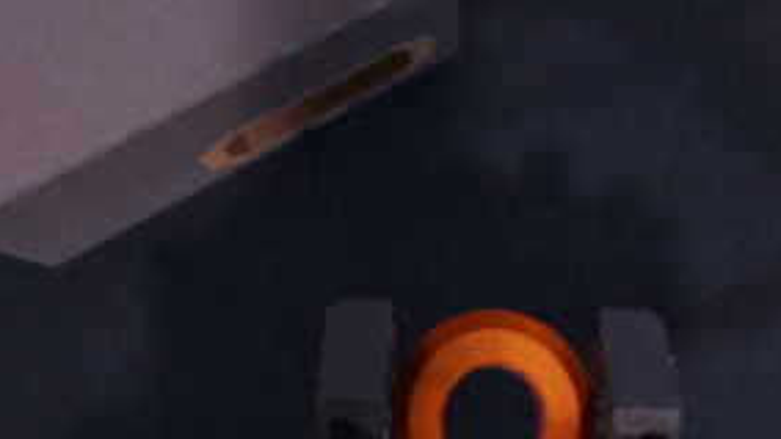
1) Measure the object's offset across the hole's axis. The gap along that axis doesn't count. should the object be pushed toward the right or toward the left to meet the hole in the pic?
toward the left
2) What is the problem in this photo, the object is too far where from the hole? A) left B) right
B
